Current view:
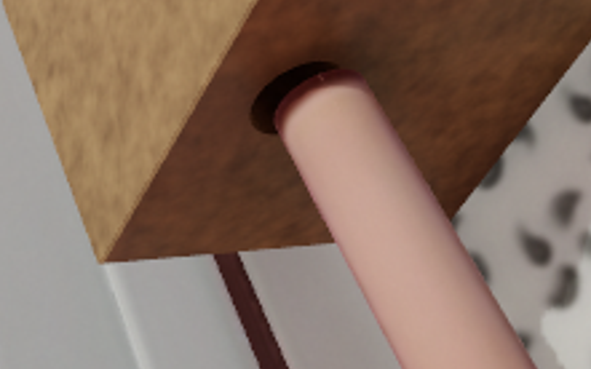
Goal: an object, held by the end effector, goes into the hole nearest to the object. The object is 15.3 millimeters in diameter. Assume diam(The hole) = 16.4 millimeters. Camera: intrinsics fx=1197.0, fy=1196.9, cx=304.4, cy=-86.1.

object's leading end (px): (320,102)
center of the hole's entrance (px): (298,98)
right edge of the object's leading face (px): (363,77)
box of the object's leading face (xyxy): [274, 68, 364, 135]
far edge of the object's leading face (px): (332,124)
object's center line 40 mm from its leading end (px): (448,333)
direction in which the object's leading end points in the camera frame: [-0.42, -0.67, 0.62]
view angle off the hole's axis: 57°
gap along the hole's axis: 2.6 mm
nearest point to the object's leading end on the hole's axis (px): (305,111)
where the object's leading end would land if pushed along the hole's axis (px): (313,90)
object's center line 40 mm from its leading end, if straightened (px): (449,327)
